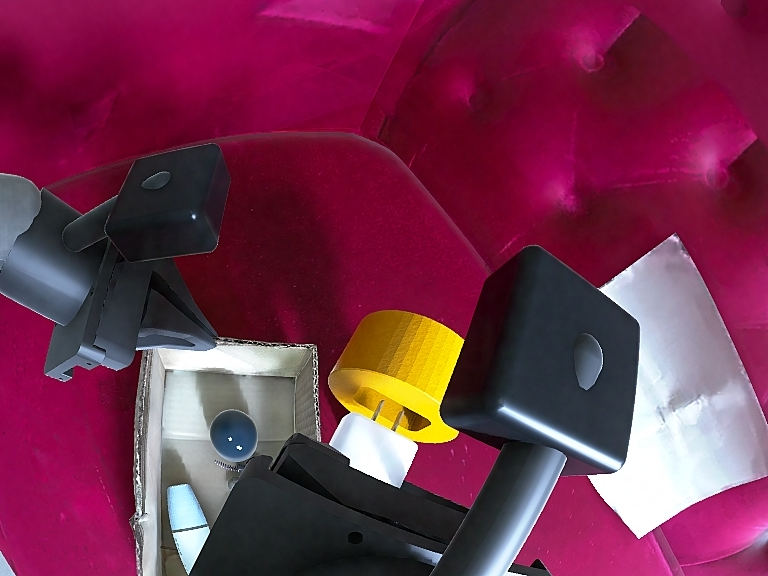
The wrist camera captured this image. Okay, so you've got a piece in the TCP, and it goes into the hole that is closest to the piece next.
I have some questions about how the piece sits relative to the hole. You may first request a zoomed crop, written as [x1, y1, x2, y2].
[320, 330, 500, 510]
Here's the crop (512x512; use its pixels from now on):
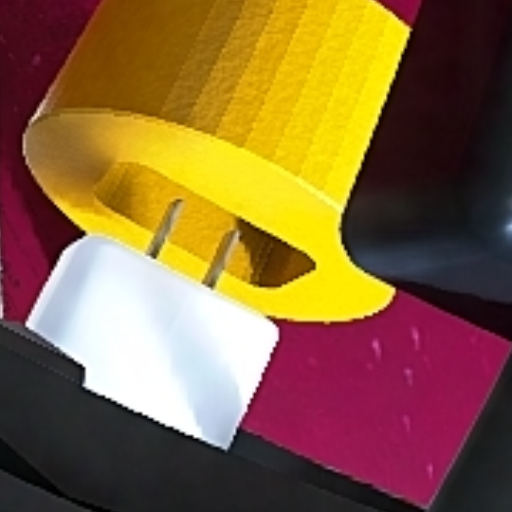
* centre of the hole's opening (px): (201, 230)
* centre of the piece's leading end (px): (205, 216)
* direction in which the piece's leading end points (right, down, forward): [0.41, -0.74, 0.54]
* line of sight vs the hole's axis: 69°
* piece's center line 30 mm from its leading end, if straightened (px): (141, 351)
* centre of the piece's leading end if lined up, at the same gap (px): (196, 241)
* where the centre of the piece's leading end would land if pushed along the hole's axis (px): (210, 204)
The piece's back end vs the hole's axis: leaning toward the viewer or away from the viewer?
away
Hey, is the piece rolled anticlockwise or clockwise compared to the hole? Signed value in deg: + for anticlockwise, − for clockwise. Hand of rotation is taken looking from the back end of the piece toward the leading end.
-1
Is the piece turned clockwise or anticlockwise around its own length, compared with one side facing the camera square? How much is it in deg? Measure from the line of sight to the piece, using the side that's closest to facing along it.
clockwise, 13°
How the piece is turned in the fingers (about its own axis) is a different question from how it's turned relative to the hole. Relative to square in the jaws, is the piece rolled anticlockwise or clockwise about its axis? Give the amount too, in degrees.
anticlockwise, 2°
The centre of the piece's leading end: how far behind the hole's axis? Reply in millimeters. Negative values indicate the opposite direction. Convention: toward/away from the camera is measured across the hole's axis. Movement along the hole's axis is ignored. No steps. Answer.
-14.6
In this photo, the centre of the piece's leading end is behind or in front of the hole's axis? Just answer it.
in front
